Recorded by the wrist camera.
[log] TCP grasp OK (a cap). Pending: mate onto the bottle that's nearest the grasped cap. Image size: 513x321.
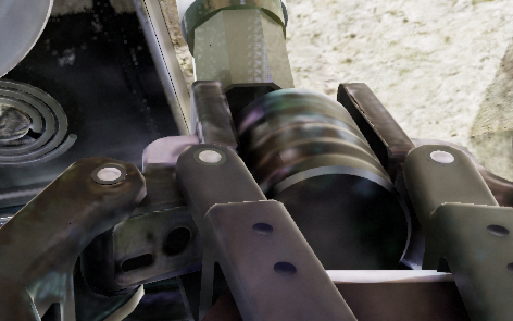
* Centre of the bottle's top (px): (247, 112)
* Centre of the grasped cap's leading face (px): (290, 149)
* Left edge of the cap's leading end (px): (223, 162)
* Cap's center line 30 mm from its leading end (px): (322, 227)
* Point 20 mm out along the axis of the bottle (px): (258, 179)
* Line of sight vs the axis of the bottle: 53°
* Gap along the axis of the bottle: 18.5 mm
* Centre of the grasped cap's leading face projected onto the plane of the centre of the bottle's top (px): (278, 86)
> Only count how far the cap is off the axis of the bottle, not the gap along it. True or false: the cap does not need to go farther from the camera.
False
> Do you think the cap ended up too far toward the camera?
Yes
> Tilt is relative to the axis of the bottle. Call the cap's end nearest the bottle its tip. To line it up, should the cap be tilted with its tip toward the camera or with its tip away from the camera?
Tilt it 26° with its tip toward the camera.
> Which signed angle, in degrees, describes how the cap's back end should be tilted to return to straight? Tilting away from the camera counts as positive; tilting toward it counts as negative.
+26°
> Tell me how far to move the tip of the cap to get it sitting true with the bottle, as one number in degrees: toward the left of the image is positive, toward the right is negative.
-5°
